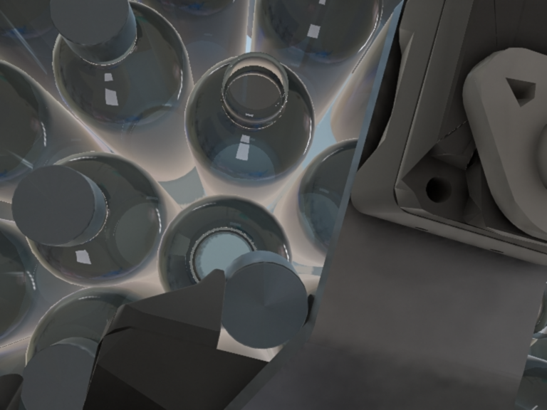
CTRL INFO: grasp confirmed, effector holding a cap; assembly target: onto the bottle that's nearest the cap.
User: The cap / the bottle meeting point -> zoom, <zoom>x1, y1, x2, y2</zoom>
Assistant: <zoom>130, 160, 350, 380</zoom>
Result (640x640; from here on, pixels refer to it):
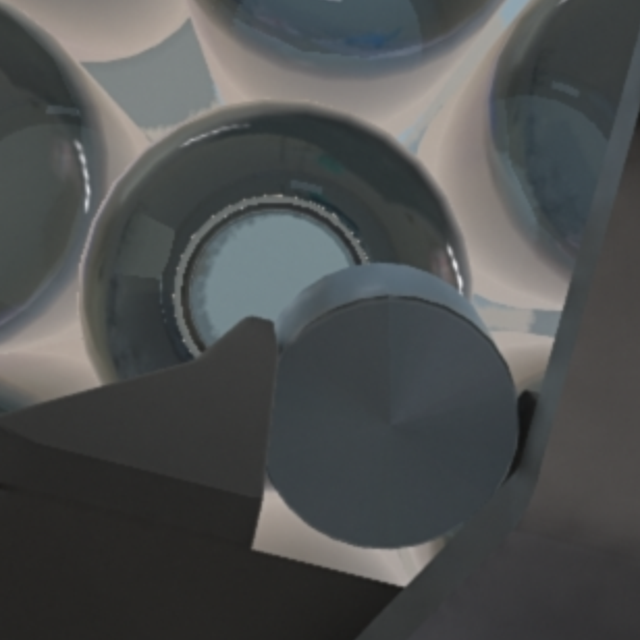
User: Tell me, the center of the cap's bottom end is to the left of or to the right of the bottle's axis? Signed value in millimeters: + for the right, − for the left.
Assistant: 12.4
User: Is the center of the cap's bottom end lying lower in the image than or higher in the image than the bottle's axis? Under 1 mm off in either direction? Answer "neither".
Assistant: Lower
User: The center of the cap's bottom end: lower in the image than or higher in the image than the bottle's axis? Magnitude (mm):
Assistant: Lower, 9.9 mm
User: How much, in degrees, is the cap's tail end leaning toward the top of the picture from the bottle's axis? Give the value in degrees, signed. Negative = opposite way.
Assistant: -13.1
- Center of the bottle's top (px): [273, 295]
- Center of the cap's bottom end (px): [378, 380]
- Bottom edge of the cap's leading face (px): [376, 496]
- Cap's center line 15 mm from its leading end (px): [388, 419]
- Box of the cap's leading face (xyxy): [258, 263, 496, 495]
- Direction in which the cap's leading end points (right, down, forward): [-0.10, -0.13, 0.99]
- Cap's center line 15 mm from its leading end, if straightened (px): [386, 388]
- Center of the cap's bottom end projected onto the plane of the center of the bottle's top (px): [373, 375]
